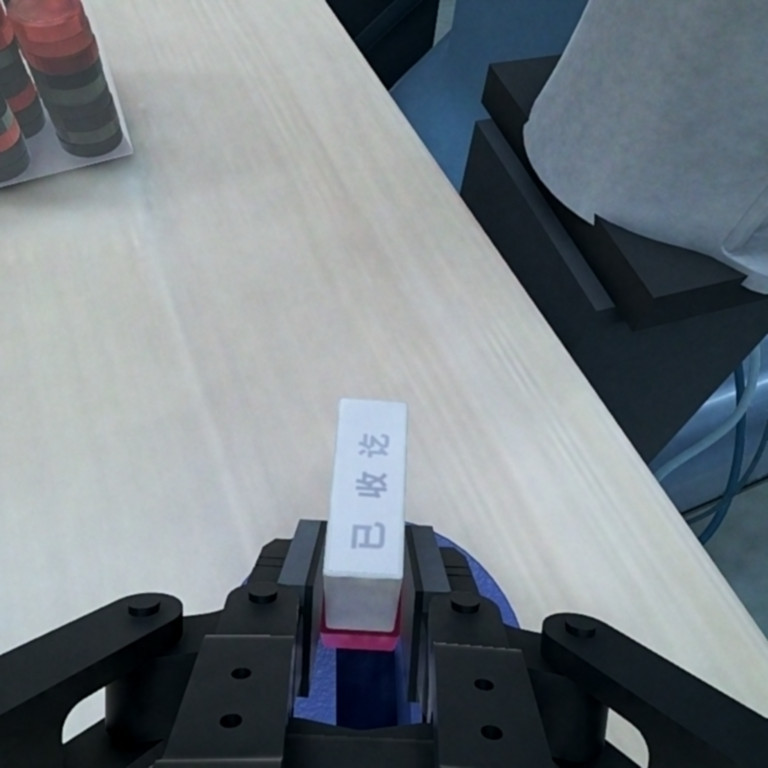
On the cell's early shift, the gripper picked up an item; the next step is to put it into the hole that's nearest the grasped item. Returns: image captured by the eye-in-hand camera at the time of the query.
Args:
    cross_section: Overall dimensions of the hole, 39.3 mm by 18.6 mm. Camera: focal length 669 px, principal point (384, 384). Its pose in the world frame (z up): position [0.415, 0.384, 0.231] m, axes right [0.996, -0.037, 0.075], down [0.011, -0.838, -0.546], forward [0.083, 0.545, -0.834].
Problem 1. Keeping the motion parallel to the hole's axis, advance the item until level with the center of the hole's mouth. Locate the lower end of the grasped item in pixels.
(361, 582)
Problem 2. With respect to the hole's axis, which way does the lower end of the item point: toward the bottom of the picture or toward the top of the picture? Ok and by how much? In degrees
Up, 4.2 deg
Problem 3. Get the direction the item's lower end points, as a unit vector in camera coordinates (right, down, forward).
[-0.04, 0.48, 0.87]
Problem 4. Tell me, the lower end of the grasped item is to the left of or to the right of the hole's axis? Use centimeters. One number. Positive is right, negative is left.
-0.32
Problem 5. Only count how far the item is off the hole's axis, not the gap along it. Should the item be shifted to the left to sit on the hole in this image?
No
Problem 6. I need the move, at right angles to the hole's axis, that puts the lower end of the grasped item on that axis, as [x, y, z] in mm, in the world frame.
[2.4, -22.2, 0.0]
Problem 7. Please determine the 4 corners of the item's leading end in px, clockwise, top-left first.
(335, 498), (399, 502), (394, 651), (322, 647)
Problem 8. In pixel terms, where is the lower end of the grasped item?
(363, 570)
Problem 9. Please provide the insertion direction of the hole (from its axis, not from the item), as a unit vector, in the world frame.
[0.00, 0.00, -1.00]
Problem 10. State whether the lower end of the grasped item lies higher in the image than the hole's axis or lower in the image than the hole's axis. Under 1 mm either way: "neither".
Higher
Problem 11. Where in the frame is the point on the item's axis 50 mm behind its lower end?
(367, 509)
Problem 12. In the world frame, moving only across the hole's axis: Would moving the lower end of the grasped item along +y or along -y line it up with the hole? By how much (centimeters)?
-y, 2.22 cm
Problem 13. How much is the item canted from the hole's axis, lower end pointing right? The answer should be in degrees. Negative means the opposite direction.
1.9
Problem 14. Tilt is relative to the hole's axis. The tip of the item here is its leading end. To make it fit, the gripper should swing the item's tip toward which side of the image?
Left
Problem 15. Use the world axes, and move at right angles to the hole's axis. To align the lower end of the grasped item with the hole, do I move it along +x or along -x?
+x
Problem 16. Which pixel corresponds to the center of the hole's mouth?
(372, 669)
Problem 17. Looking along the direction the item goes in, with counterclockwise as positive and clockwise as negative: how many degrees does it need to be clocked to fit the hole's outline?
4.5°
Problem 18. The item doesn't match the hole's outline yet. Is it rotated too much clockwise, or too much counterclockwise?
It's rotated too much clockwise.
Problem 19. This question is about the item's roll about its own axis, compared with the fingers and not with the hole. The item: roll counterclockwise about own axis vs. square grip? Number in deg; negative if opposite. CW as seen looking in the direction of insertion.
-0.6
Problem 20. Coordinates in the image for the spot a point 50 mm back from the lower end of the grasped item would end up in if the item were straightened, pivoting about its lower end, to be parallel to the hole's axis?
(375, 491)
